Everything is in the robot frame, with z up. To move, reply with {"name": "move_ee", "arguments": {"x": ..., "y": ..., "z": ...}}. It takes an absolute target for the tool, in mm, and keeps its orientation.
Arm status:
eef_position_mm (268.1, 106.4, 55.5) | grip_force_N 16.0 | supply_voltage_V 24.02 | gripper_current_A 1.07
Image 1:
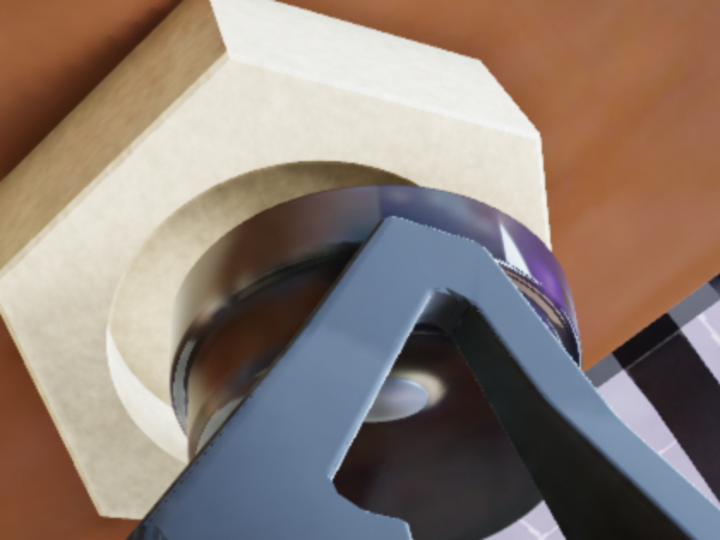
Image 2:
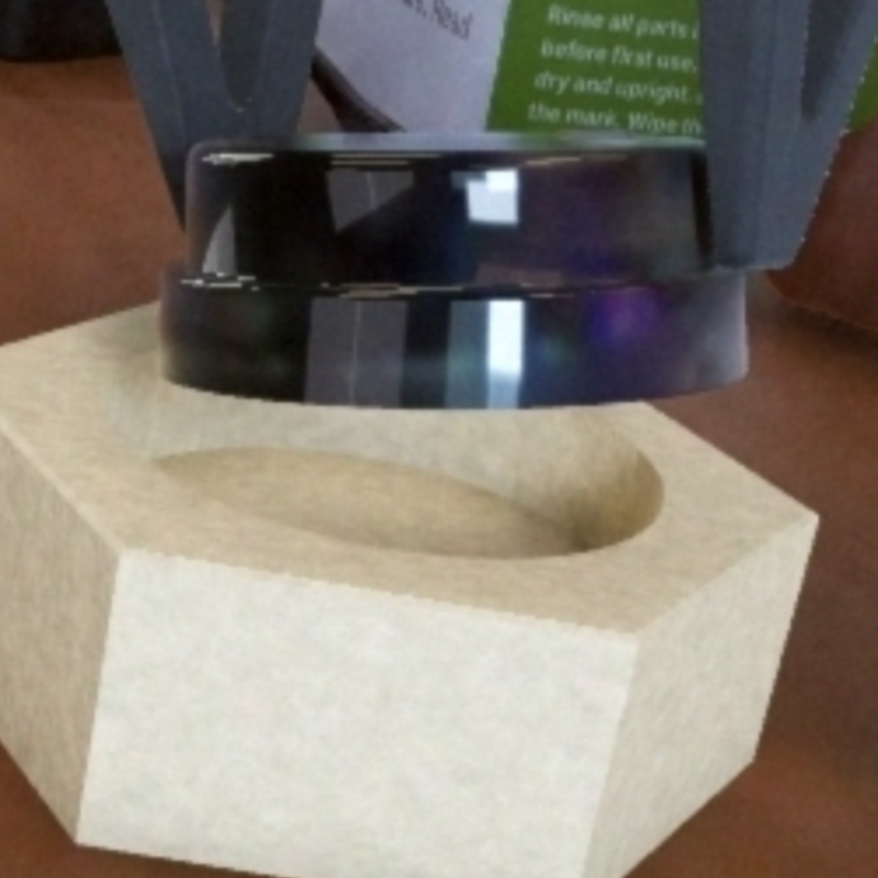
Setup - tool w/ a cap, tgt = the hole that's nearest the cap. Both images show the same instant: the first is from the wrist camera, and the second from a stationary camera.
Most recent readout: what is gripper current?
1.07 A
